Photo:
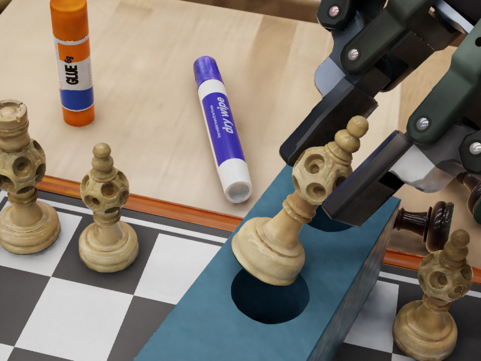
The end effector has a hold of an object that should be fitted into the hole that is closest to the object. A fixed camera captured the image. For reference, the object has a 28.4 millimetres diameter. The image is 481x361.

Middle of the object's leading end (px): (263, 259)
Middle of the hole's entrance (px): (270, 291)
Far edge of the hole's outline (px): (274, 261)
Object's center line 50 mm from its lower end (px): (335, 160)
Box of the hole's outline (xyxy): [230, 261, 309, 324]
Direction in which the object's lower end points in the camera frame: [-0.48, 0.74, 0.48]
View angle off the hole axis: 38.7 degrees
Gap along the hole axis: 7.6 mm
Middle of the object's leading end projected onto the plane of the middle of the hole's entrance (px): (261, 272)
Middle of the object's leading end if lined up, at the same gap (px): (272, 278)
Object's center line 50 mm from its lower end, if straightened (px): (276, 161)
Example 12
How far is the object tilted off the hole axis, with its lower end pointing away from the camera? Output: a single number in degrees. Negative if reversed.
-13.8
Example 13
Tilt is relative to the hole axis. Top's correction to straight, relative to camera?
13.8° toward the camera.
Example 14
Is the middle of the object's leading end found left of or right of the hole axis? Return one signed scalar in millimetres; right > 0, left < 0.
-4.2
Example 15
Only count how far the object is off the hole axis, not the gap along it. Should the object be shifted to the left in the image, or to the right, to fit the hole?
It should be shifted to the right.
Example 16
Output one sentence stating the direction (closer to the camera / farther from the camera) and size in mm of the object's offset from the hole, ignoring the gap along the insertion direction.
The object is 8.5 mm farther from the camera.
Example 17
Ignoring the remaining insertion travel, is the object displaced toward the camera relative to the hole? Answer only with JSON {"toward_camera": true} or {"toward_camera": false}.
{"toward_camera": false}
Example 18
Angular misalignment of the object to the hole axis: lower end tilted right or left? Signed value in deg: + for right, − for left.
-23.3
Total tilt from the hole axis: 26.9 degrees
